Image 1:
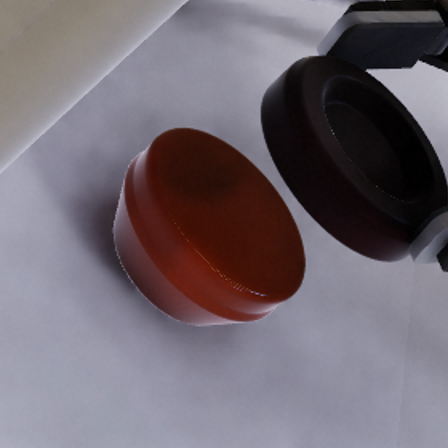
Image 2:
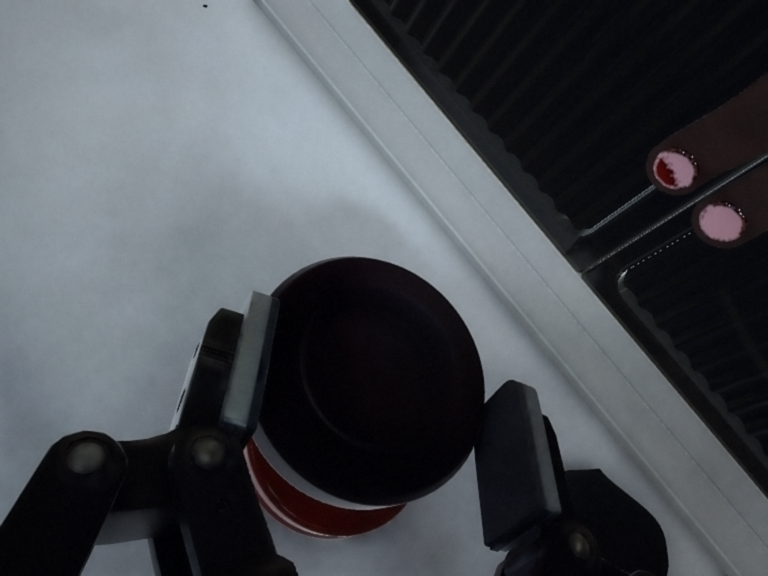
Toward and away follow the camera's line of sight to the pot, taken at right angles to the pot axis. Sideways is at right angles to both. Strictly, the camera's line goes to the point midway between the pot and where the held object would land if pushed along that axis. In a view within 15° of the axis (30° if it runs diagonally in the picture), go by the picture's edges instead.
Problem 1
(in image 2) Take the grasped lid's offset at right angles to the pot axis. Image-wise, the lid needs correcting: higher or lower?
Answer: Lower

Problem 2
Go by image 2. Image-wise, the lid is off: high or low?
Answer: High

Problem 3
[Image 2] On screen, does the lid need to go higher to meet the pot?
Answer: No

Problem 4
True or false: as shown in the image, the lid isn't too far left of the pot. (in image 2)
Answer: False

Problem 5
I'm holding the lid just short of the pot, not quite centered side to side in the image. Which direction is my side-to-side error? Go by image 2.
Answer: Leftward.
